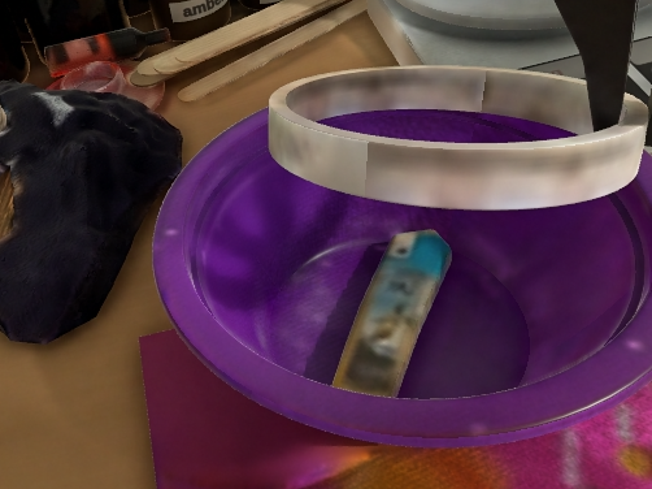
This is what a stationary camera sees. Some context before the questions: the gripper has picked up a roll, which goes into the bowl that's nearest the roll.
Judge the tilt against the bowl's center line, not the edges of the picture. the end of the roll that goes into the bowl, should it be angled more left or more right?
right

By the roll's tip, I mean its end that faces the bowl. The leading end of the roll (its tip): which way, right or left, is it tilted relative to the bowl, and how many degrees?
Left, 3°

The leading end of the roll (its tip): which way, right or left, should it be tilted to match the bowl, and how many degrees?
Right, 3°

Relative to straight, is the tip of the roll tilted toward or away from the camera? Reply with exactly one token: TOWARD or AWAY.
TOWARD

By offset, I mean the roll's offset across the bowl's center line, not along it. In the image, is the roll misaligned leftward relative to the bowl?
No

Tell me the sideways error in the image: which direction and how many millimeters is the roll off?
Right, 11.1 mm

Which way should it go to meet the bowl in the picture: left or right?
Left
